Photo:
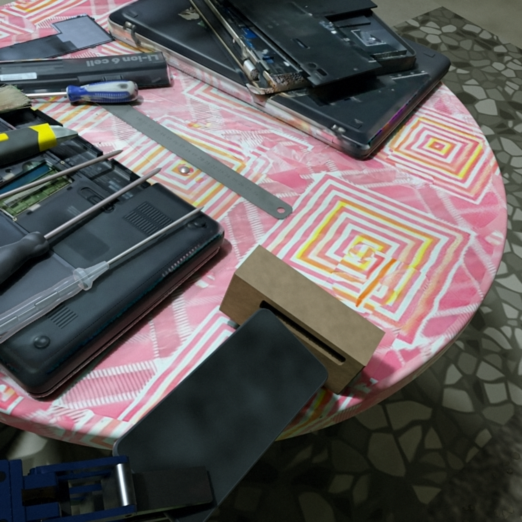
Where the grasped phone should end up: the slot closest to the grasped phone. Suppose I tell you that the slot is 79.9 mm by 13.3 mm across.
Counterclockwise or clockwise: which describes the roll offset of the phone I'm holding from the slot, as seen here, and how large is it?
Clockwise, 8°.

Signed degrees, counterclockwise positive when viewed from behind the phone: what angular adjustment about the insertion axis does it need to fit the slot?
+8

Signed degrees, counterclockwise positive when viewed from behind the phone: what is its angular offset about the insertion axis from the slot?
-8

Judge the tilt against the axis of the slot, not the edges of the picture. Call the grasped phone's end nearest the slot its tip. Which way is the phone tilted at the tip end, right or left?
Right

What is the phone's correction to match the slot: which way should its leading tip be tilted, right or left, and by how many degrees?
Left, 7 degrees

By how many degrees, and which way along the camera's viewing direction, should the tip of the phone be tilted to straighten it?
2° toward the camera

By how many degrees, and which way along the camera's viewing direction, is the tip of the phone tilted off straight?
2° away from the camera

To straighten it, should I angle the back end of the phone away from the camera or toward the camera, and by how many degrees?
Away from the camera, 2 degrees
